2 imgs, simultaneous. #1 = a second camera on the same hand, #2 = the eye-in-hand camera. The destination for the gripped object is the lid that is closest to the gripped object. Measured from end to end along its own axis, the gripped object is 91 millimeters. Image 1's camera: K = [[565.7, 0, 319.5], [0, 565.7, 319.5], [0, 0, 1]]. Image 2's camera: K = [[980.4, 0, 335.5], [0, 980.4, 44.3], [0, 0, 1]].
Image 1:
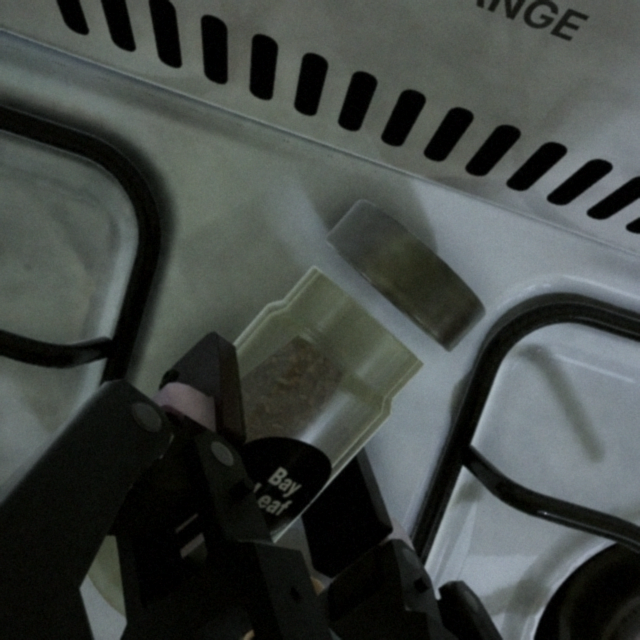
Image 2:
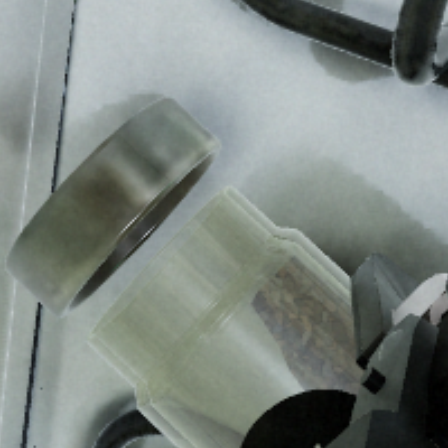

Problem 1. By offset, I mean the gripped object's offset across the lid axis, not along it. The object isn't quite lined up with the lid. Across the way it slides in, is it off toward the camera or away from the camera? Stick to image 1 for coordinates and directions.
toward
